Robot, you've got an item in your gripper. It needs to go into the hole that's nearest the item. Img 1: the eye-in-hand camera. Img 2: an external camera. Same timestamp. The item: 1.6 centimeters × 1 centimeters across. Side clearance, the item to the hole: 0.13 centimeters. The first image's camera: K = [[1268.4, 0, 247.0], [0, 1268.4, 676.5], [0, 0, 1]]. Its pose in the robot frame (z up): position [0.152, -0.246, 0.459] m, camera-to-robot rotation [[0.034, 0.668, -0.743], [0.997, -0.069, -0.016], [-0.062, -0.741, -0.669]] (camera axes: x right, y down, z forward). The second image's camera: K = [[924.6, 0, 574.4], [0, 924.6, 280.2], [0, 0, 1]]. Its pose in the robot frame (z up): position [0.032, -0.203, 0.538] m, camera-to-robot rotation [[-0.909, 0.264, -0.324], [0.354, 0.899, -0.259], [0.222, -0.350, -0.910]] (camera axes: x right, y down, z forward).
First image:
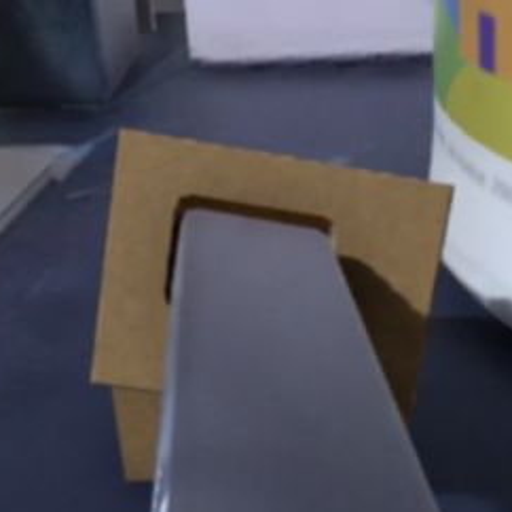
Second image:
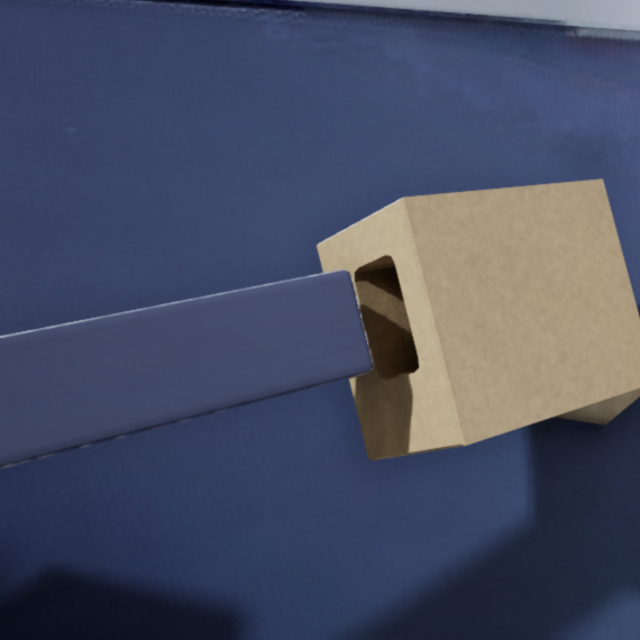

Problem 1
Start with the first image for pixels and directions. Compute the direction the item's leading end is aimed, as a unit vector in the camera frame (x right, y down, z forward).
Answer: [-0.03, -0.51, 0.86]
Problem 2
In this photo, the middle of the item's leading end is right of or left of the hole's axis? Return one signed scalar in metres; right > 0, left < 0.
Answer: -0.0004
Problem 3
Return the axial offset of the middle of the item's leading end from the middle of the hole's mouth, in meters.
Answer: 0.0052 m
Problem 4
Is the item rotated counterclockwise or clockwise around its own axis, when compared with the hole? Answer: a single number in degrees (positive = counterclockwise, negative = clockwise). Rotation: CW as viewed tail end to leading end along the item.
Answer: -1
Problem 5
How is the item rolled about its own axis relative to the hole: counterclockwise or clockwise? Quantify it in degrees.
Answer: Clockwise, 1 degree
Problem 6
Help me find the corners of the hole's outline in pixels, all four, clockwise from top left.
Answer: x=176, y=191, x=340, y=219, x=321, y=333, x=161, y=308
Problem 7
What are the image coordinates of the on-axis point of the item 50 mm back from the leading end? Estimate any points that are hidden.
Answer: x=270, y=414
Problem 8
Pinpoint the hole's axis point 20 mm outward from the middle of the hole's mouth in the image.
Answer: x=262, y=259
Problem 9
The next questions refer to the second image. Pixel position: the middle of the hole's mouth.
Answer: x=385, y=318
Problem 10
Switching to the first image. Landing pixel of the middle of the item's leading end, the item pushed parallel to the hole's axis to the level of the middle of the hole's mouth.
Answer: x=246, y=265
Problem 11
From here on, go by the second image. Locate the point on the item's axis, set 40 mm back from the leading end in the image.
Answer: x=60, y=389
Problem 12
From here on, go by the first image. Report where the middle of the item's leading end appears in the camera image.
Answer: x=249, y=264
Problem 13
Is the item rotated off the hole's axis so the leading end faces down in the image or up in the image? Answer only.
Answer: Up
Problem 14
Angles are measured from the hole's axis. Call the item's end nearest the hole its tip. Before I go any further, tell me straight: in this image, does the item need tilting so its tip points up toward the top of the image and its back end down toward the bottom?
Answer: No
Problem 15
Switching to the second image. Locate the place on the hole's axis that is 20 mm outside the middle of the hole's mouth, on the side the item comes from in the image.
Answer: x=264, y=342
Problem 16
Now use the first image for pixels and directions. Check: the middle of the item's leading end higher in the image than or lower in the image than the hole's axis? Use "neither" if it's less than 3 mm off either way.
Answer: neither
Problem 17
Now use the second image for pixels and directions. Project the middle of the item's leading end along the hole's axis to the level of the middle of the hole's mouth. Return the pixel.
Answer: x=384, y=317
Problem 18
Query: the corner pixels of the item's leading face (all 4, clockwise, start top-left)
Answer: x=334, y=277, x=350, y=266, x=377, y=370, x=358, y=376
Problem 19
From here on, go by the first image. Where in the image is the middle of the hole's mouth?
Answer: x=250, y=263
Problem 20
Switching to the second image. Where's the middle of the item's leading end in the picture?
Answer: x=355, y=322
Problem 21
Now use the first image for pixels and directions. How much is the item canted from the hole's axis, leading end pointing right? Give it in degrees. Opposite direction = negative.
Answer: 2
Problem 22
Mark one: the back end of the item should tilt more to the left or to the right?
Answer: right
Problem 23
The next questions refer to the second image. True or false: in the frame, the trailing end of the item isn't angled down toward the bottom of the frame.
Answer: False
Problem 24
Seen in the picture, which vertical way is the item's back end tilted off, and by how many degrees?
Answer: Down, 2°
